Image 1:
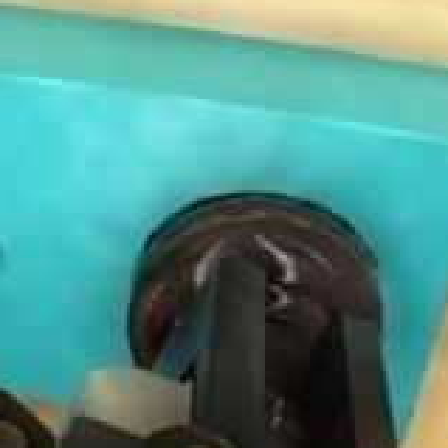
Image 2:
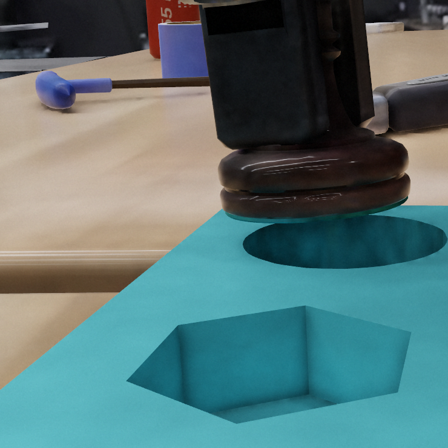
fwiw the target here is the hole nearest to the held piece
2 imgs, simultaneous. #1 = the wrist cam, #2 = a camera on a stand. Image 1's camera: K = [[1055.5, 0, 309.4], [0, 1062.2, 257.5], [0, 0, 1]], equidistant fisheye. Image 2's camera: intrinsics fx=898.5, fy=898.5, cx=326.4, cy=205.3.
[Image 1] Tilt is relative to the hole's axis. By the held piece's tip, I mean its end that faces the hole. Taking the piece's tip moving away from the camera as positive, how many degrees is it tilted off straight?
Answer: 3°
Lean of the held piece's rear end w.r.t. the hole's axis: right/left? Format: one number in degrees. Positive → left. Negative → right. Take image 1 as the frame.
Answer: -2
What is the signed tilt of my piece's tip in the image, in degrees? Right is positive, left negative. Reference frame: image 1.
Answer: -2°
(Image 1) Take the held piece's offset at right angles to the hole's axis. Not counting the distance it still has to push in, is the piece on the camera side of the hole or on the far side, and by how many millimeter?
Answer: On the camera side, 5.1 mm.
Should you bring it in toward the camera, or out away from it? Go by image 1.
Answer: Out away from it
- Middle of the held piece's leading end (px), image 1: [256, 301]
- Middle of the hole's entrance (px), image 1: [256, 300]
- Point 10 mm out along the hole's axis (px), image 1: [252, 343]
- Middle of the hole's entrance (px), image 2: [344, 238]
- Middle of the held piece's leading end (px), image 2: [316, 204]
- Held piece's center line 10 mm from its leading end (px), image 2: [312, 153]
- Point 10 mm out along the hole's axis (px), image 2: [342, 188]
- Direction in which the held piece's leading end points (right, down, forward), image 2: [0.08, 0.98, 0.18]
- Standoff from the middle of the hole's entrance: 6.8 mm
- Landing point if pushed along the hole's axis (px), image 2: [318, 238]
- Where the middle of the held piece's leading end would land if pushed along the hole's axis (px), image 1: [259, 274]
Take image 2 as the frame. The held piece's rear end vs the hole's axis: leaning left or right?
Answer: Left
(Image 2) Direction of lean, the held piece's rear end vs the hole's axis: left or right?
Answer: Left
